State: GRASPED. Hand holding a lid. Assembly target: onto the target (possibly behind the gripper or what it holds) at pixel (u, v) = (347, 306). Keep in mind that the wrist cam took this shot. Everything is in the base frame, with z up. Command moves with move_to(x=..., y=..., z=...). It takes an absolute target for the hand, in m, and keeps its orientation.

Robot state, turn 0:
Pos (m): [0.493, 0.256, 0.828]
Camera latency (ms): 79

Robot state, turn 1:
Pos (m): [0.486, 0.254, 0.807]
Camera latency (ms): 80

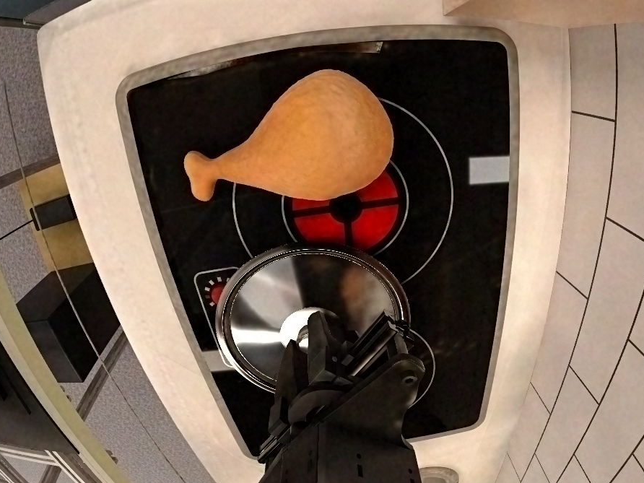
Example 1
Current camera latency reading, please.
80 ms

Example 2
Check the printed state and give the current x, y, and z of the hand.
[0.486, 0.254, 0.807]

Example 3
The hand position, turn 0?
[0.493, 0.256, 0.828]

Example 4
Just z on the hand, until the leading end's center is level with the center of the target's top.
move_to(x=0.486, y=0.254, z=0.790)

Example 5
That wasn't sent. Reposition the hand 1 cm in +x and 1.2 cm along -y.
move_to(x=0.496, y=0.242, z=0.807)
